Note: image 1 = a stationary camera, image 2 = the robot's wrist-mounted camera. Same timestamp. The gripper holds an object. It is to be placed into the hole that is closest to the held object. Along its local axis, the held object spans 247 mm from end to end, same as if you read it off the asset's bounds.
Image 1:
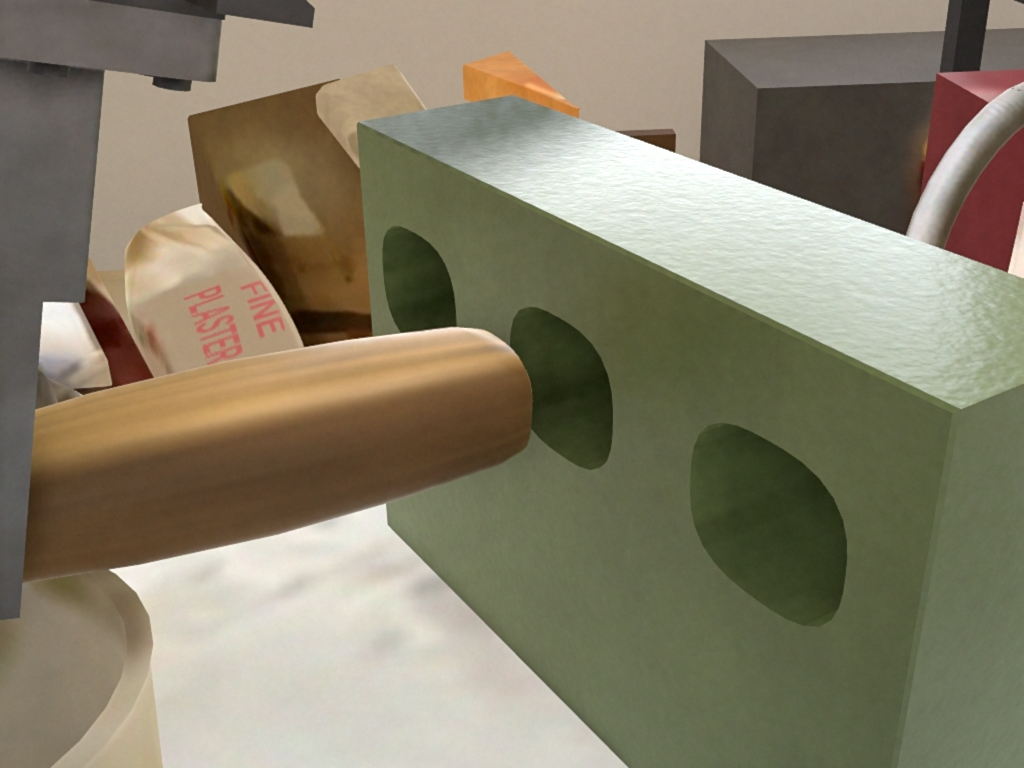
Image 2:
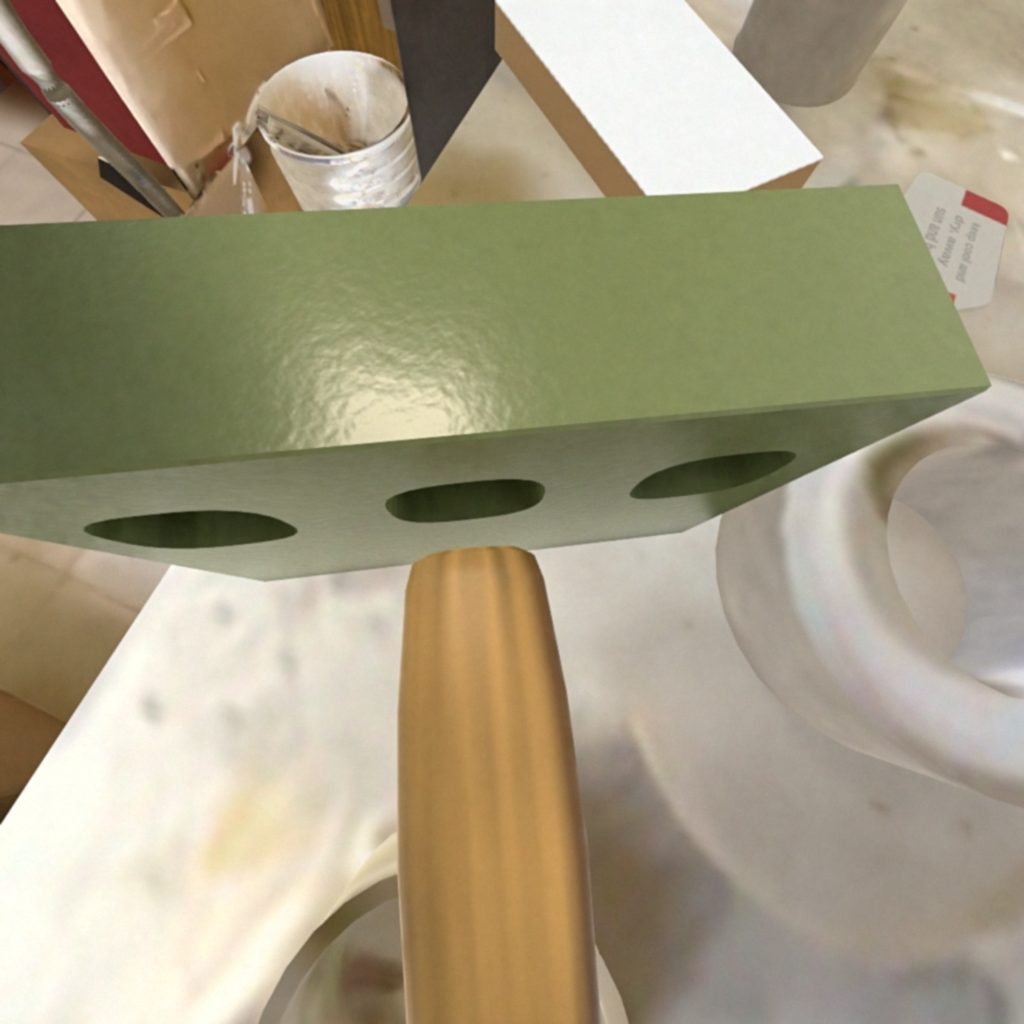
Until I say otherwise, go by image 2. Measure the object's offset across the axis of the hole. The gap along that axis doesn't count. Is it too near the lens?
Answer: Yes

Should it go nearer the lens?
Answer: No

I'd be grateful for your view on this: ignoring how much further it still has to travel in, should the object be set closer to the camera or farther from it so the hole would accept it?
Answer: farther

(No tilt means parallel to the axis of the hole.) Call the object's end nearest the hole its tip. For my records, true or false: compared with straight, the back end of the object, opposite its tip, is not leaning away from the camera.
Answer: True

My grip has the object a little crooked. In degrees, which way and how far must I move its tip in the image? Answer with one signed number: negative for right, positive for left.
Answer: 2°
